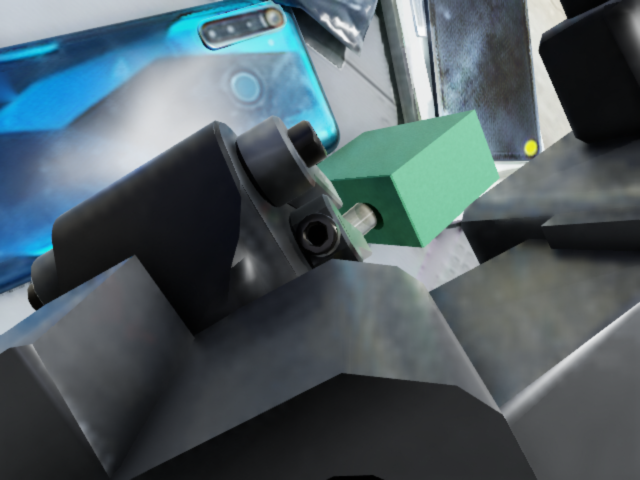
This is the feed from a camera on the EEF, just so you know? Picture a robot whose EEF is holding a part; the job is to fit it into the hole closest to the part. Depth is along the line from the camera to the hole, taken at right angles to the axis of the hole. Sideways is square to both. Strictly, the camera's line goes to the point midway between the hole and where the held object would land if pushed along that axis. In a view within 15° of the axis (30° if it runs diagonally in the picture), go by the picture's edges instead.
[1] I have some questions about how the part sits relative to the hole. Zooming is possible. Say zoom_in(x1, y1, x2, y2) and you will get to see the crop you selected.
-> zoom_in(320, 160, 420, 260)
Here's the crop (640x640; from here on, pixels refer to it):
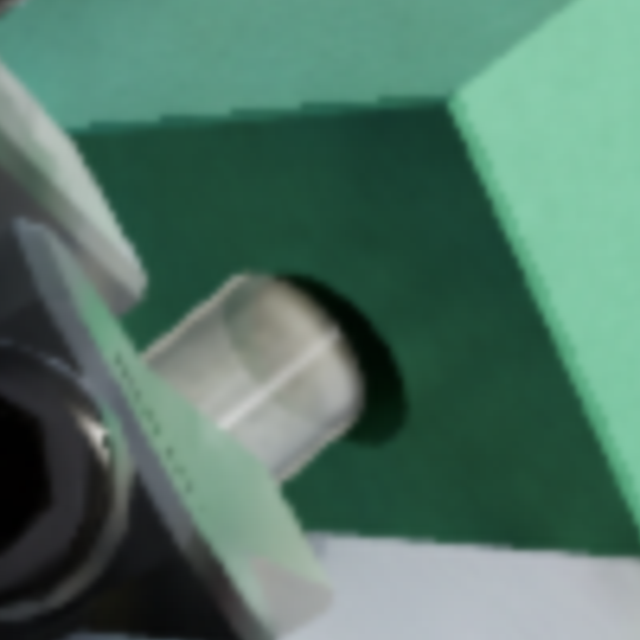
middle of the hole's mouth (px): (328, 360)
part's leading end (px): (292, 351)
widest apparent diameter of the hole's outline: 204 px
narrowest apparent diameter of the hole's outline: 110 px
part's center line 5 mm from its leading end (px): (235, 399)
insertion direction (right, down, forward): [0.70, -0.56, 0.44]
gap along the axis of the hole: 2.9 mm
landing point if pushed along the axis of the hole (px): (324, 324)
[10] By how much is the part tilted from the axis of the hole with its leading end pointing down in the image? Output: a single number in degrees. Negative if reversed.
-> -1
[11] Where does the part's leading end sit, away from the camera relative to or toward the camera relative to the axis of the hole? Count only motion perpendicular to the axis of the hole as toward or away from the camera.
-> toward
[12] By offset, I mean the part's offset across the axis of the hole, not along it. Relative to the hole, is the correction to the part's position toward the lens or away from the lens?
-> Away from the lens
